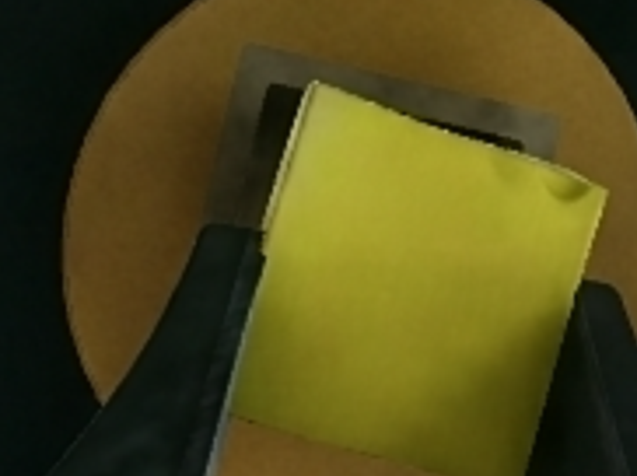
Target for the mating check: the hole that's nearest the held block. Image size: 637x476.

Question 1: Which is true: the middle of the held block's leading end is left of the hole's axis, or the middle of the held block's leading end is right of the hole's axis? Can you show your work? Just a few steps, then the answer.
Leading end at (390, 258), hole at (369, 246)
Gap along the axis ≈ 10.6 mm
Pushed straight in, it lands at (385, 241)
Its miss has a component of 15.9 px right
Scale that way ≈ 7.41 px/mm
Offset = 15.9 / 7.41 = 2.1 mm
So: right
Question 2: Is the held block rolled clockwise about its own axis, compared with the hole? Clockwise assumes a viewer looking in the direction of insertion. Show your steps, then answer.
Across its leading end, its midline runs from (350, 394) to (429, 127)
Matched to the hole, that would run from (362, 396) to (418, 124)
So it's rolled about 5° clockwise
So: yes
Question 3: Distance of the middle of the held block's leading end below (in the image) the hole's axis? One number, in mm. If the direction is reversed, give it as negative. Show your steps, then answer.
Leading end at (390, 258), hole at (369, 246)
Gap along the axis ≈ 10.6 mm
Pushed straight in, it lands at (385, 241)
Its miss has a component of 4.5 px up in the image
Scale that way ≈ 7.47 px/mm
Offset = 4.5 / 7.47 = 0.6 mm
So: -0.6
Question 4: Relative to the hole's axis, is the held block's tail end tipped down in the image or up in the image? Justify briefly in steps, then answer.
Leading end at (390, 258)
30 mm back along its center line: (410, 289)
If it were straight, that would be at (411, 321)
The difference has a component of 31.8 px up in the image
At about 9.43 px/mm, that's 31.8 / 9.43 = 3.4 mm
Its tail end leans asin(3.4 / 30) = 7° that way, so its leading end points down in the image
So: up
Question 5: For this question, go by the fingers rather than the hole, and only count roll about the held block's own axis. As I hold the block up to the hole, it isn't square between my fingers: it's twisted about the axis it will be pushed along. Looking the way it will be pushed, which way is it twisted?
Clockwise
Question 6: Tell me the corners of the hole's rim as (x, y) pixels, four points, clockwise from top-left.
(266, 82), (528, 136), (470, 408), (203, 358)
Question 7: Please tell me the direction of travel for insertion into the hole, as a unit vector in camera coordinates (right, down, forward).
[-0.12, 0.03, 0.99]
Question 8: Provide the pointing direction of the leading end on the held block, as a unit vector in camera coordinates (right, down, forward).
[-0.12, 0.14, 0.98]
